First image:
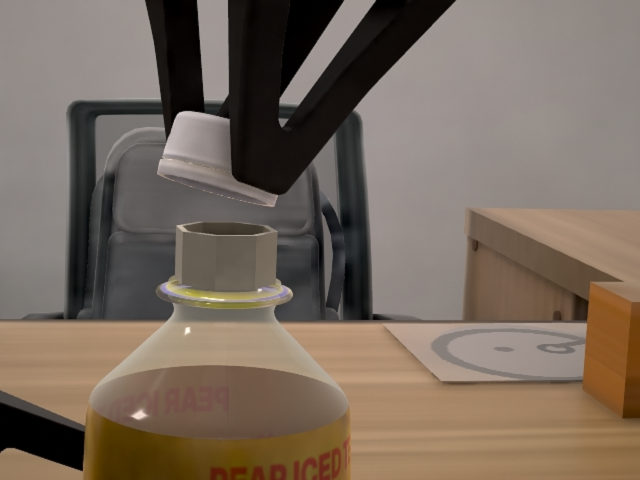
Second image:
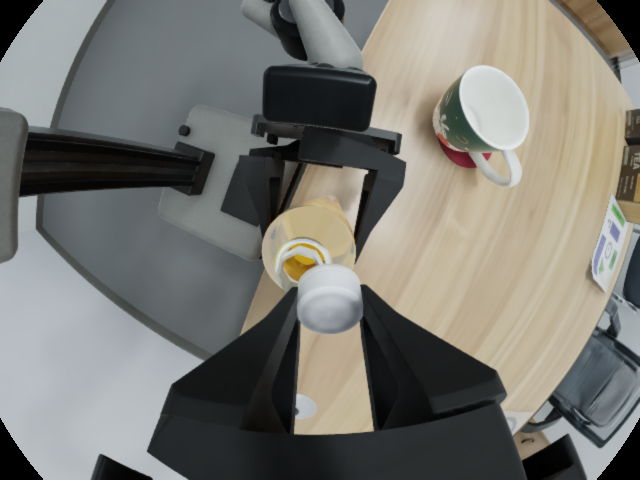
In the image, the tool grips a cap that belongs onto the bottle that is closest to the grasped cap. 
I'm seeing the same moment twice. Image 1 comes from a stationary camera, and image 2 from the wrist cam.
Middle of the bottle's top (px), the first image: (226, 228)
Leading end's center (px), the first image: (215, 189)
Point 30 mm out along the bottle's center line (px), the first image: (230, 99)
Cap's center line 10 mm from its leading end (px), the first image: (226, 150)
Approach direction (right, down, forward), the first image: [-0.04, 0.99, 0.15]
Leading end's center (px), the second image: (329, 290)
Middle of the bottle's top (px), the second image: (299, 274)
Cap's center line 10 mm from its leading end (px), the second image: (329, 304)
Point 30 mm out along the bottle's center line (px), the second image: (289, 299)
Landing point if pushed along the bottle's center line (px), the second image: (329, 284)
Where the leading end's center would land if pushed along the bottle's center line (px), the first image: (215, 218)
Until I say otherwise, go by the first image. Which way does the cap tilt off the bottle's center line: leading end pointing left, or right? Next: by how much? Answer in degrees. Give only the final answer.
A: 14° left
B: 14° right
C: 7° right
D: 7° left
A
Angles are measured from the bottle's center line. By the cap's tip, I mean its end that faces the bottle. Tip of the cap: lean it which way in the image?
Right
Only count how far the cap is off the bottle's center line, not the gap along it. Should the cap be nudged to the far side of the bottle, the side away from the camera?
No
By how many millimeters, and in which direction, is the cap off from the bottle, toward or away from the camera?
15.3 mm away from the camera
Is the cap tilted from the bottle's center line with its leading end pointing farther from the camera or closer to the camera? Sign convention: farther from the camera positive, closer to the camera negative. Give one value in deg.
-11
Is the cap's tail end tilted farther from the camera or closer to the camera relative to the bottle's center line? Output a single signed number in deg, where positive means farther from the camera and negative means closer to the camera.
11
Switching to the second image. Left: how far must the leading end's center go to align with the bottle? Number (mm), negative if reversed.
15.5
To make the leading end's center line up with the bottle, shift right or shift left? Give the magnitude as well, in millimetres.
15.5 mm left
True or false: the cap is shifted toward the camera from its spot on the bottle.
False
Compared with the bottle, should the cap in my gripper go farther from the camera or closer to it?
It should go closer to the camera.
